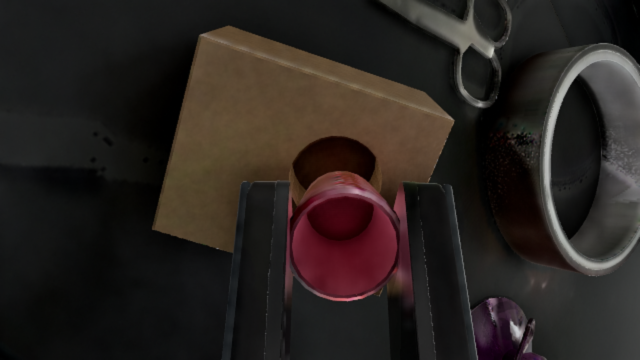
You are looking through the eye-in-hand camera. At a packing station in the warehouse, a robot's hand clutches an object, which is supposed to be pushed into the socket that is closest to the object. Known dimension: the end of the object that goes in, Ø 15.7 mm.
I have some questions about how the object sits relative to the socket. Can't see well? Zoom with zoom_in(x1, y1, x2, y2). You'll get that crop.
zoom_in(240, 50, 450, 260)
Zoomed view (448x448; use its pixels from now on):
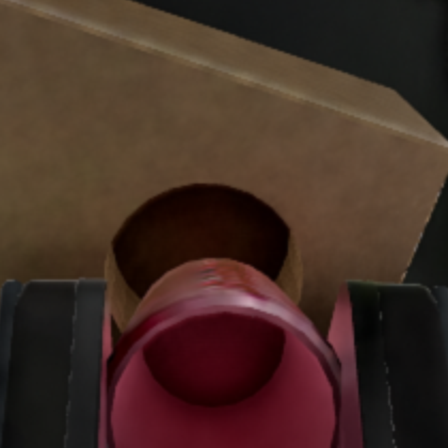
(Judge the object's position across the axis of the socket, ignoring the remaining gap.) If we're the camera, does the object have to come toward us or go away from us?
toward us
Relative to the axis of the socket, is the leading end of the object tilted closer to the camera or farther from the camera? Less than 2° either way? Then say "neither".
farther
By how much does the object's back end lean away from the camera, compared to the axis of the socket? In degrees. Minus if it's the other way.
-6
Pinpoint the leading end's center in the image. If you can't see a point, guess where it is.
[212, 332]
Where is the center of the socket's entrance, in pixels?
[203, 280]
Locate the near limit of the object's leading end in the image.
[206, 253]
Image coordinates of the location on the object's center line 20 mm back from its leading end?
[223, 419]
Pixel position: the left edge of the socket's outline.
[103, 287]
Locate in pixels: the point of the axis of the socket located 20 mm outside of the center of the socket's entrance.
[209, 376]
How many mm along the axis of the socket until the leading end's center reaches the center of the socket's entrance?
5 mm
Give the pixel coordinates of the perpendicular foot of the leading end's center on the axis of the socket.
[204, 301]
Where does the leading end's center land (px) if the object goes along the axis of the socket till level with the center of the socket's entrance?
[210, 309]
